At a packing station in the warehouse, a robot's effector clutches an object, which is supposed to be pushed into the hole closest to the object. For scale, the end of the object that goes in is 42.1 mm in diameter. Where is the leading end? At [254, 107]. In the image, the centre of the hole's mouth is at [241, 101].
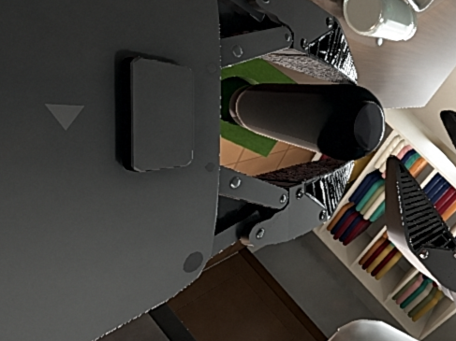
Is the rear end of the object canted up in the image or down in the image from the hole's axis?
Down

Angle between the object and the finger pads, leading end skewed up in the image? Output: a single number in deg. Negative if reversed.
4

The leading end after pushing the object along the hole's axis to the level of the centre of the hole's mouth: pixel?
[245, 105]

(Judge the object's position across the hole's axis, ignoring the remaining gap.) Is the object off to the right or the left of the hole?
It's off to the right.

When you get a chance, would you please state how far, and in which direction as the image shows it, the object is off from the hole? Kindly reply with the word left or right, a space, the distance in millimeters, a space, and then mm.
right 2.6 mm

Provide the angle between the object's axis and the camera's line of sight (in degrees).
27

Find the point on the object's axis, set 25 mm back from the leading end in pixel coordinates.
[271, 109]

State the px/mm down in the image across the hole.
1.2

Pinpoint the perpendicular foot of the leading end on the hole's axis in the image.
[249, 103]

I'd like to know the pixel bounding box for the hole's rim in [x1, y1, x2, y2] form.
[210, 76, 269, 125]

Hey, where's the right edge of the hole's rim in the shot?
[269, 99]

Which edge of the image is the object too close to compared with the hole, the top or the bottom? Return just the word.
bottom

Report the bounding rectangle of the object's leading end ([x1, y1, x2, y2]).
[228, 84, 276, 129]
